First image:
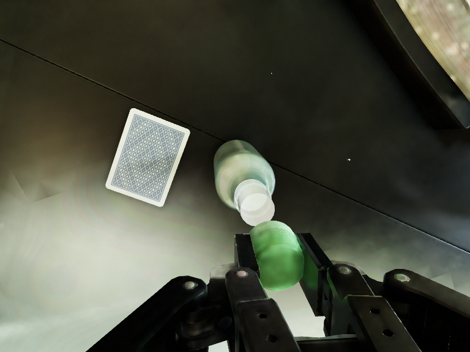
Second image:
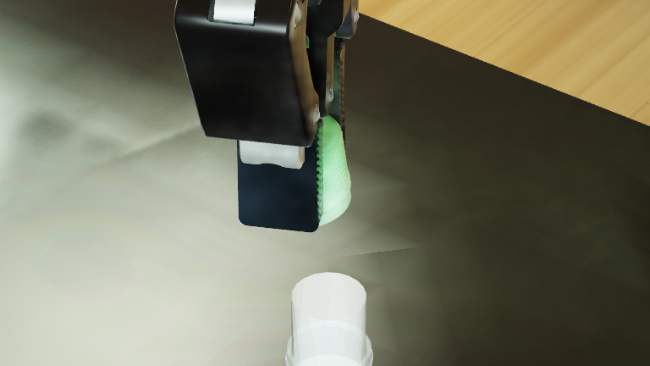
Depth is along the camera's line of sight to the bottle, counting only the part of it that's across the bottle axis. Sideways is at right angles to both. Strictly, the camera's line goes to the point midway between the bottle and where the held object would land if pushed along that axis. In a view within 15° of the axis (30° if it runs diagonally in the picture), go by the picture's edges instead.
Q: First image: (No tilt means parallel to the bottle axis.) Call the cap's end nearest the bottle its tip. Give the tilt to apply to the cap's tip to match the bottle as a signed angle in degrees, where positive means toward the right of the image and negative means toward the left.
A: -2.9°

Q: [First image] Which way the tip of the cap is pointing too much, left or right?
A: It points too much to the right.

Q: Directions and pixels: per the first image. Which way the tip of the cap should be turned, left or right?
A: It should be turned to the left.

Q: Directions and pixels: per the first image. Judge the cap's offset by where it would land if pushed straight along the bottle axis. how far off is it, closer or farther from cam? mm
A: farther, 6.5 mm

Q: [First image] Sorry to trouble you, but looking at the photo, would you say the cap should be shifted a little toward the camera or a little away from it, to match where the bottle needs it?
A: toward

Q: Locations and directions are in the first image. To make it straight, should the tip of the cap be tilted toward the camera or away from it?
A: The tip should be tilted 6.6° away from the camera.
